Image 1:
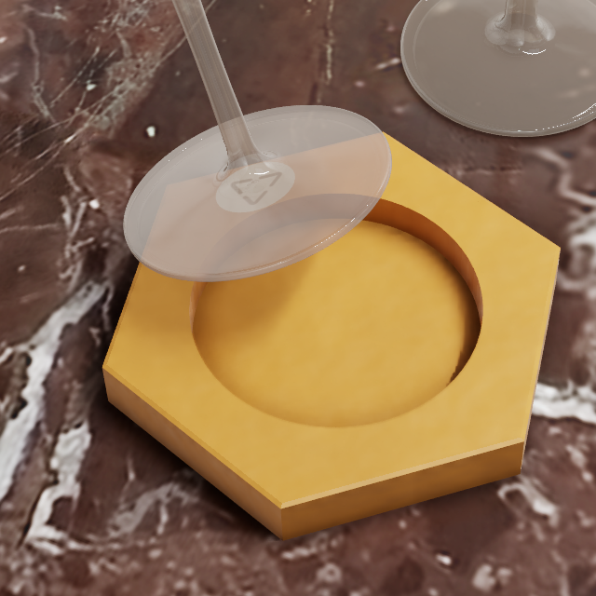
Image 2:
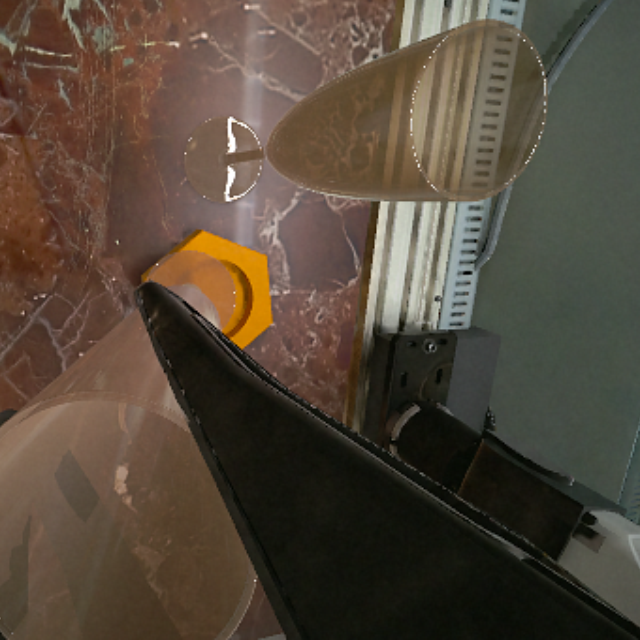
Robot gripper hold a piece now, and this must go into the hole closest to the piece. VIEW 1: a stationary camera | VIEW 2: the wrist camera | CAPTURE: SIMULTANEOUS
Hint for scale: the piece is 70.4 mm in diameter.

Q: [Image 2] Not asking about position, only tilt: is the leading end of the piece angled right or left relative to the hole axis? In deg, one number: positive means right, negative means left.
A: 19
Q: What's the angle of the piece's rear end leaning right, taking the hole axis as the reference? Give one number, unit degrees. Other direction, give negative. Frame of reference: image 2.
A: -19
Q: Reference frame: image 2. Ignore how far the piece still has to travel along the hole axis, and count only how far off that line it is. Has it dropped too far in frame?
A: No
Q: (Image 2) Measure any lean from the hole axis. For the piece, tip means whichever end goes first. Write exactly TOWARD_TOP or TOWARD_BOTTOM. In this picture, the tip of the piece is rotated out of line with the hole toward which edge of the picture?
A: TOWARD_BOTTOM
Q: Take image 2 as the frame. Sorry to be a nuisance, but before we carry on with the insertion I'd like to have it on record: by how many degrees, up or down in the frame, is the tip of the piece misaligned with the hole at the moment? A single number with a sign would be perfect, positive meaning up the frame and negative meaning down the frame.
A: -8°
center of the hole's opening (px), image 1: [335, 304]
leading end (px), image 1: [257, 192]
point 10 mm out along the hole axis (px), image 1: [335, 280]
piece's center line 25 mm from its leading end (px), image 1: [227, 112]
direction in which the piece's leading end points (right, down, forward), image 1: [0.28, 0.76, 0.59]
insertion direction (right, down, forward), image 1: [0.03, 0.61, 0.79]
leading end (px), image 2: [189, 296]
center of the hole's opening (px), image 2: [211, 302]
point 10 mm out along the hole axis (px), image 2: [216, 306]
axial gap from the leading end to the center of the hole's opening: 20 mm
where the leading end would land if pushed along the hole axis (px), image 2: [182, 290]
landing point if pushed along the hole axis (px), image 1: [260, 242]
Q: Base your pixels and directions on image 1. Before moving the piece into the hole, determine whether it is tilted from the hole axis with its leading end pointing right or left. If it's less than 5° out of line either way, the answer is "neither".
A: right
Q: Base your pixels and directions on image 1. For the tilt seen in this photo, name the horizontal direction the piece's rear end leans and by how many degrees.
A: Left, 14°
